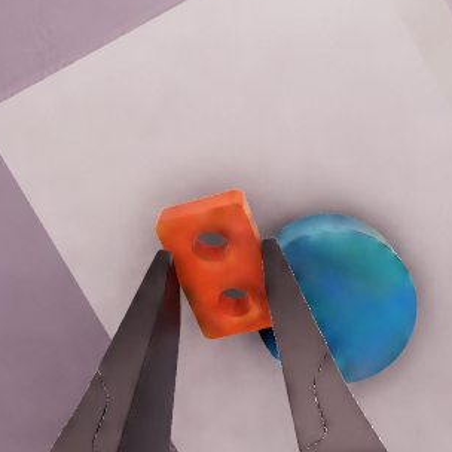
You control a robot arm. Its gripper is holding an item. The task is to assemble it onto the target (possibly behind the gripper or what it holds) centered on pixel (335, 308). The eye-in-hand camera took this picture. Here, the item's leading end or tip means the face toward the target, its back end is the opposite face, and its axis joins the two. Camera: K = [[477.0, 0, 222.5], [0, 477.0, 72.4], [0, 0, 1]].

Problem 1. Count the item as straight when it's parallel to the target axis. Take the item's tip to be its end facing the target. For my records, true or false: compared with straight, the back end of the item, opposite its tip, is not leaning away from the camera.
False
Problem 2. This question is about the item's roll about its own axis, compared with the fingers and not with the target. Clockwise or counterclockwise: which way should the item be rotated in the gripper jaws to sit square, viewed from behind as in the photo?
Clockwise
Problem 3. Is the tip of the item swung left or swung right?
It's swung right.
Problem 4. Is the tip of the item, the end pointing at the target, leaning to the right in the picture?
Yes
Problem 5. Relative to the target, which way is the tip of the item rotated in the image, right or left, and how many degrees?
Right, 4 degrees
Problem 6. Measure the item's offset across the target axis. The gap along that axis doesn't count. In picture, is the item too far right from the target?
No
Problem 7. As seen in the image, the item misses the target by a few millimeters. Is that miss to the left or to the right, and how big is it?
To the left, 31.4 mm
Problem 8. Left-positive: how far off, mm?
31.4 mm
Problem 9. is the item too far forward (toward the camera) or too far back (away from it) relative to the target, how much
too far forward, 25.7 mm
